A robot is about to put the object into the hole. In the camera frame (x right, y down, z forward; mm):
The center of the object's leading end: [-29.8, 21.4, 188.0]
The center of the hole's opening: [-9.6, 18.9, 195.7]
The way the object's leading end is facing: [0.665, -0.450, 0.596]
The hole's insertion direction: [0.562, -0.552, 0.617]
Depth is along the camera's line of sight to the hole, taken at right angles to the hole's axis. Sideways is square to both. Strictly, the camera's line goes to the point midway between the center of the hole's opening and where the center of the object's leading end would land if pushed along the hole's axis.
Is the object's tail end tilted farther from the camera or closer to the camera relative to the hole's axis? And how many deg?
1° farther
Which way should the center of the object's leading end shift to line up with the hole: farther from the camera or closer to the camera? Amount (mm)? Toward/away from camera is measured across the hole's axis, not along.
3.9 mm closer
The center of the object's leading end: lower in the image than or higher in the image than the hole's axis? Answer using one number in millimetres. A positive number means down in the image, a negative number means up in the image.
-12.4
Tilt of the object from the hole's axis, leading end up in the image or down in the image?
down
